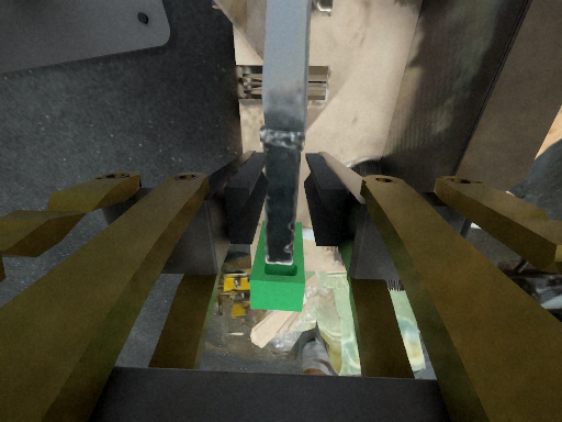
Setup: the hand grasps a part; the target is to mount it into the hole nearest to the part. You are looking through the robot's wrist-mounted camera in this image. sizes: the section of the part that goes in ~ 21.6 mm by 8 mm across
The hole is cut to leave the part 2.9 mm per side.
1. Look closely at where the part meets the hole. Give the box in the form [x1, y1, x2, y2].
[230, 180, 370, 320]
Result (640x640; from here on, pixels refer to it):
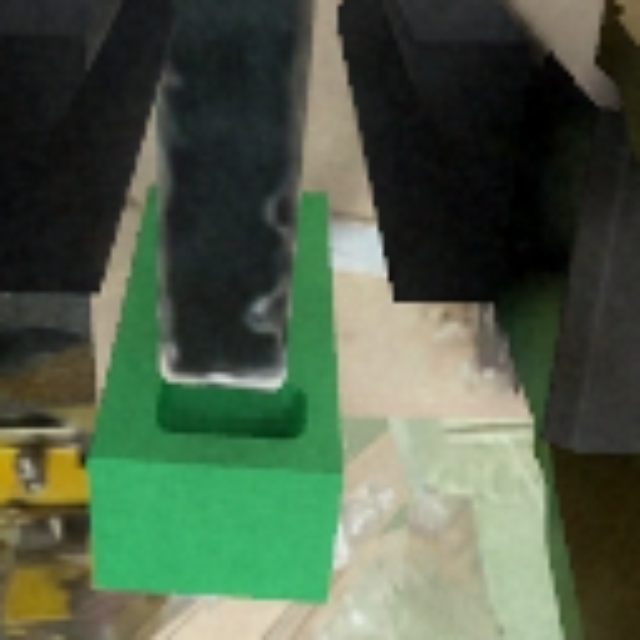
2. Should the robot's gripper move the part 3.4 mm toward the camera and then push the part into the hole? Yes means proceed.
No. That move goes the wrong way. Move the part 3.4 mm away from the camera. Then push it straight in.
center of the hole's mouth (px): [231, 407]
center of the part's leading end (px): [223, 376]
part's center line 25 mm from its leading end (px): [226, 264]
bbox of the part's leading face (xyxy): [162, 358, 283, 395]
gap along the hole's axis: 10.9 mm
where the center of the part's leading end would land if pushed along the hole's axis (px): [221, 421]
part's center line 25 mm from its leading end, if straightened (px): [227, 261]
